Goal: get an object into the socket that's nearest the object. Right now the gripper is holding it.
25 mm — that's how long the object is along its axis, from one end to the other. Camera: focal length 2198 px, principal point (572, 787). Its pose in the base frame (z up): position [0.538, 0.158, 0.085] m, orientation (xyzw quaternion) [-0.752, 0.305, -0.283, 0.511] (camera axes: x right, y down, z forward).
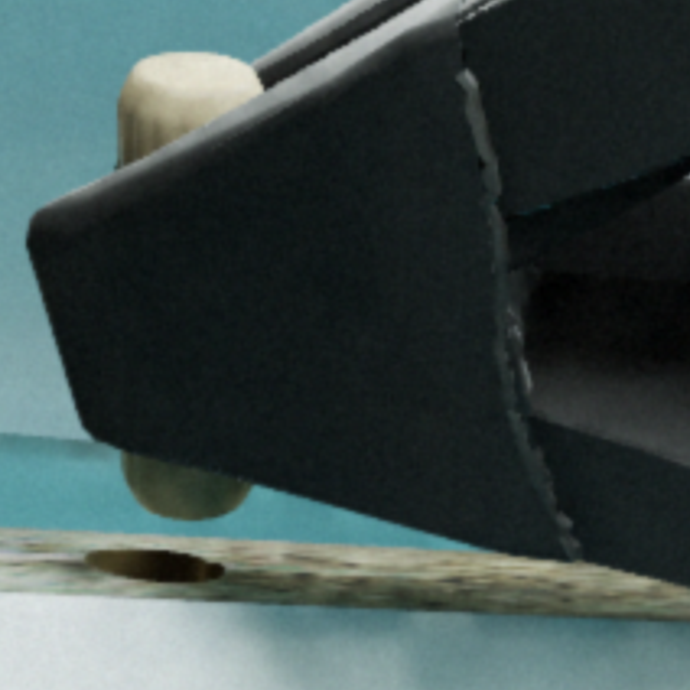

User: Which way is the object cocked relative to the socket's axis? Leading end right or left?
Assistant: Right
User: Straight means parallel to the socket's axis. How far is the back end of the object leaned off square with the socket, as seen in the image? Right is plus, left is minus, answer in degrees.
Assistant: -3°
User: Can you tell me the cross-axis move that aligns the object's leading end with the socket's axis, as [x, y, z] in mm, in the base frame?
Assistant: [-0.8, 1.8, 0.0]
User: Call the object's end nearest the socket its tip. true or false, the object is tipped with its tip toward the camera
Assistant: false
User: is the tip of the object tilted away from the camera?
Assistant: yes
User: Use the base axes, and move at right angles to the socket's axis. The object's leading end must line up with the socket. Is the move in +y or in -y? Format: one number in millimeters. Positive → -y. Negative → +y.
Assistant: -2
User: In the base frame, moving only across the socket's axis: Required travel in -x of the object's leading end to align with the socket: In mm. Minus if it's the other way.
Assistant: 1
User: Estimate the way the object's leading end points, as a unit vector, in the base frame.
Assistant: [0.21, 0.18, -0.96]
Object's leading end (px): (190, 498)
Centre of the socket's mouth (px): (154, 565)
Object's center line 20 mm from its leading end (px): (192, 157)
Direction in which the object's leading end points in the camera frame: [-0.11, 0.82, 0.56]
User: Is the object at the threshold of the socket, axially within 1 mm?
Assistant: No
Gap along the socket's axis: 4 mm
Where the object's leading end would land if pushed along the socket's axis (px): (185, 570)
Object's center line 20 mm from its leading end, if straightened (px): (211, 138)
